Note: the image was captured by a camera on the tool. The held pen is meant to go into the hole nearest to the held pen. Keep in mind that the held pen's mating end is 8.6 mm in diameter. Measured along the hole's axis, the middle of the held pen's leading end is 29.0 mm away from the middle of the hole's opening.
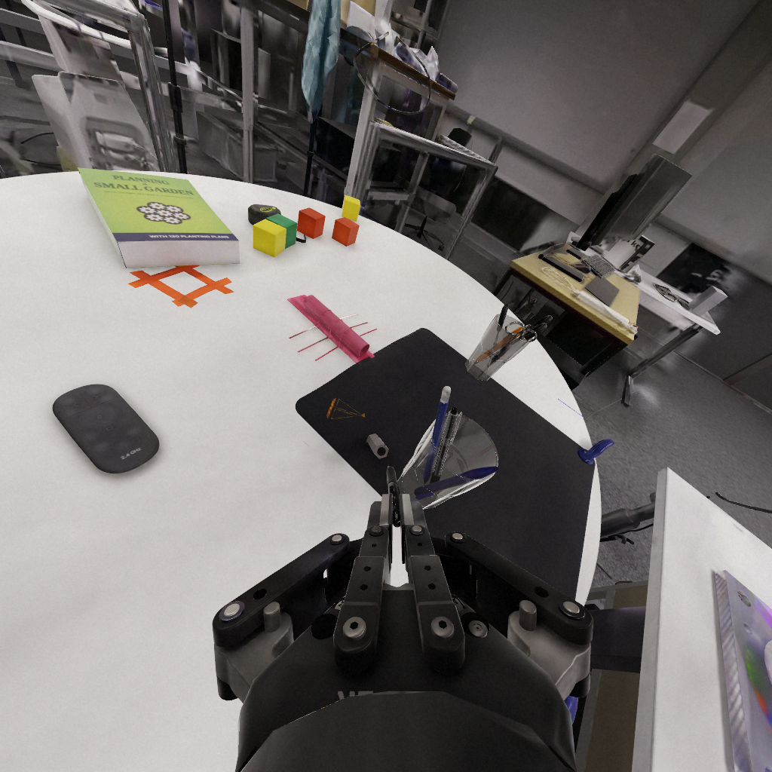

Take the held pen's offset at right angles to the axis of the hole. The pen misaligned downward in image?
Yes
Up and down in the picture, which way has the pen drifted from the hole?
Down
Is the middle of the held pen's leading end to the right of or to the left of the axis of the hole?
Right
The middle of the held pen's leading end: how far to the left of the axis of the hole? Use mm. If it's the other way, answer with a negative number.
-3.6
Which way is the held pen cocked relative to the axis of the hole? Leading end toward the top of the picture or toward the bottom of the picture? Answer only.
Down
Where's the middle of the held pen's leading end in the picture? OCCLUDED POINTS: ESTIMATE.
[389, 464]
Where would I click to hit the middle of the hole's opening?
[381, 451]
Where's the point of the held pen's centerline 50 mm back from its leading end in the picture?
[391, 479]
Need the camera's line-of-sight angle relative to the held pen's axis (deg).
15 deg
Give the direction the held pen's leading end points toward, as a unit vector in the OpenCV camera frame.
[-0.02, 0.01, 1.00]
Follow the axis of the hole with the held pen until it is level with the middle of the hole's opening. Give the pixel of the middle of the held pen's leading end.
[384, 456]
